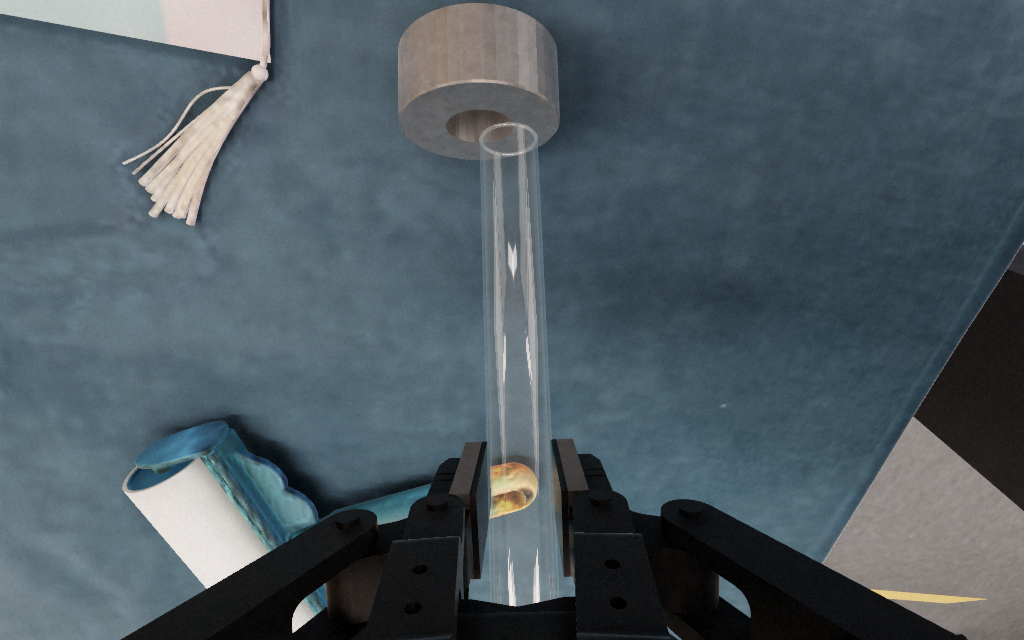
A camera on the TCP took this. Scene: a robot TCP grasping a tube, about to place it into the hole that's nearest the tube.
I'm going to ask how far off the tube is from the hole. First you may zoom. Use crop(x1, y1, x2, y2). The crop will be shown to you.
crop(400, 60, 690, 350)
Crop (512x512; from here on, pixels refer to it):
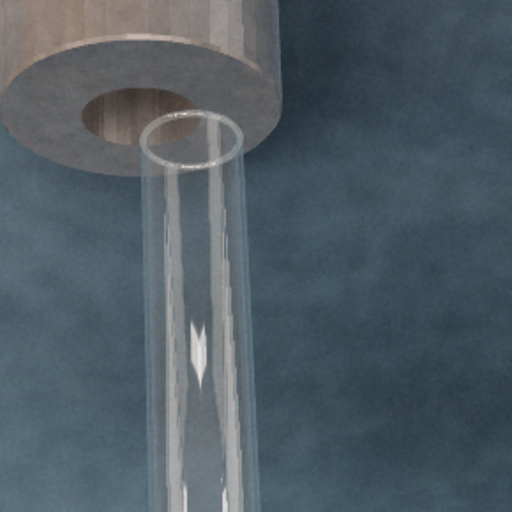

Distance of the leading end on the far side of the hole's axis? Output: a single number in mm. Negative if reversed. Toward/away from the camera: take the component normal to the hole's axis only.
1.3

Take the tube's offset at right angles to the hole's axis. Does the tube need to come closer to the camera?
Yes.

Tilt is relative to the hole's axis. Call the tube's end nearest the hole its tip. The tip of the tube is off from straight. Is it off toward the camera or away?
away

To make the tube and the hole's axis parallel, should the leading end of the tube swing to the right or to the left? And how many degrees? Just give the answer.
0 degrees

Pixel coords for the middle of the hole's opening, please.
(141, 118)

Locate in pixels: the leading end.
(191, 138)

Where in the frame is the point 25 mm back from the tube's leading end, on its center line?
(195, 258)

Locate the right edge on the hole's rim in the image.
(201, 117)

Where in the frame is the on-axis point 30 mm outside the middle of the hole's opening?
(145, 268)

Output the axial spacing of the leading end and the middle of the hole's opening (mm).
3.6

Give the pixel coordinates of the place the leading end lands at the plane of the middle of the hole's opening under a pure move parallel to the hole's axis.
(190, 120)
